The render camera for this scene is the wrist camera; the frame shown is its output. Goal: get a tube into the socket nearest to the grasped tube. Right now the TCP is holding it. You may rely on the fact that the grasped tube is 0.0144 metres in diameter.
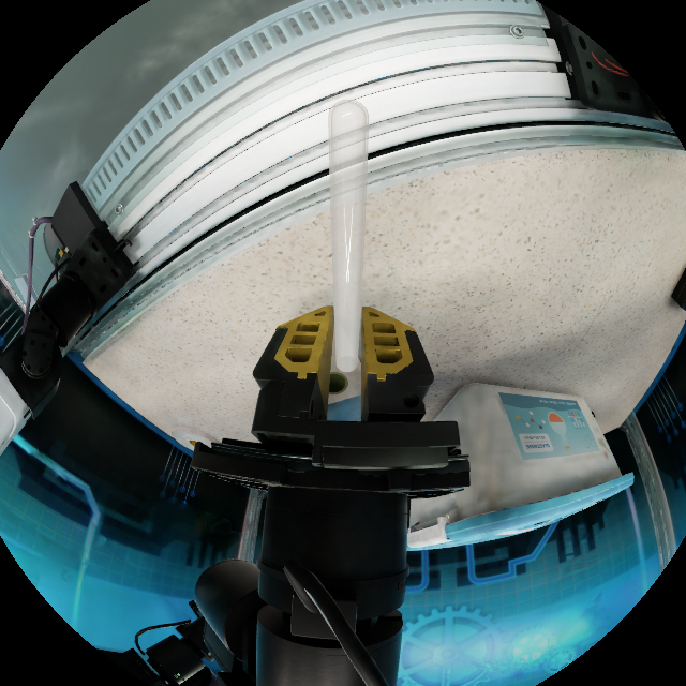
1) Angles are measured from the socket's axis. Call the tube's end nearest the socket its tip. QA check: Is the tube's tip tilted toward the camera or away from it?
The tip is tilted 5° away from the camera.

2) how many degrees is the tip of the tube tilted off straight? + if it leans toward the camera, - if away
-5°

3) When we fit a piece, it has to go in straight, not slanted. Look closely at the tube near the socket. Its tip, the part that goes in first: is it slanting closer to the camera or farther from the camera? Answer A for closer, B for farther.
B

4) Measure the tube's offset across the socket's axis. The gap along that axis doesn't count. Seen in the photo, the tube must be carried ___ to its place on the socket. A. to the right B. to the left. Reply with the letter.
B

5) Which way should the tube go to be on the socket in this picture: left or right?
left

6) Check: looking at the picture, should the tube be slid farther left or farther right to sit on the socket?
Farther left
